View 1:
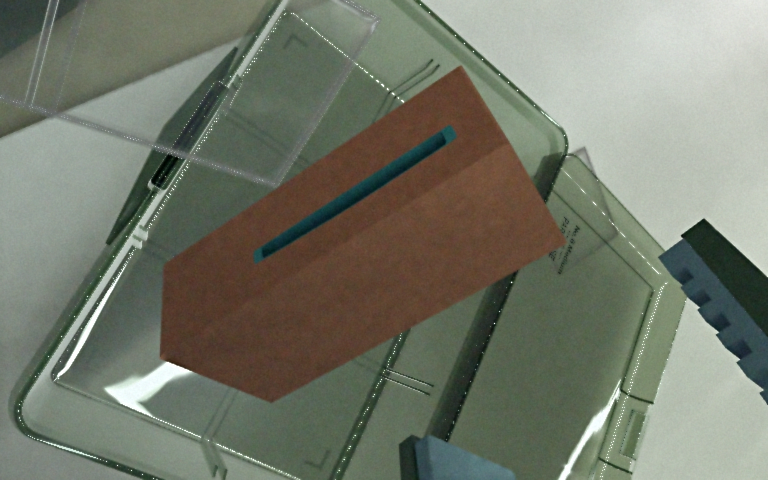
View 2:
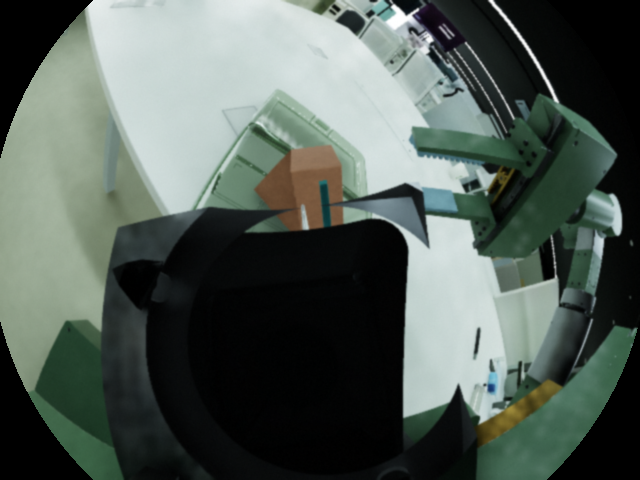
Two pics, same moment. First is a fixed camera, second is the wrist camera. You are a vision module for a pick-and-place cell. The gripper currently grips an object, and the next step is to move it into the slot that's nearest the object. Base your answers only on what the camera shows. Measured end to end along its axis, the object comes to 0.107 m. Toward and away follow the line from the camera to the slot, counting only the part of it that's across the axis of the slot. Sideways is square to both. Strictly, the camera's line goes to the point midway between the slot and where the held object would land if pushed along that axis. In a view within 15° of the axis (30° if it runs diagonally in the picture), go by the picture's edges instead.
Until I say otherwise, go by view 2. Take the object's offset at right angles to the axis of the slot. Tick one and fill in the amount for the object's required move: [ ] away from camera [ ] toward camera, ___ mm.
Away from camera, 7 mm
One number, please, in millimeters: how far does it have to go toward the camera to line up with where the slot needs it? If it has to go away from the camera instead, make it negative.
-7 mm
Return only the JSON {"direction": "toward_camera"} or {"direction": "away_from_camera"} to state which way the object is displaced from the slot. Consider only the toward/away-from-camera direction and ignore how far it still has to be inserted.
{"direction": "toward_camera"}
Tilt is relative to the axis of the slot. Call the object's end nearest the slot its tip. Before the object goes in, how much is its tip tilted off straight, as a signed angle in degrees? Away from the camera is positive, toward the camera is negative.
-24.3°
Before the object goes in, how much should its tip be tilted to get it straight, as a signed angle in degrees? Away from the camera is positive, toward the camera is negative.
+24.3°
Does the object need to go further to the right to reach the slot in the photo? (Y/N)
Y
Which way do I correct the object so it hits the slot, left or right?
right
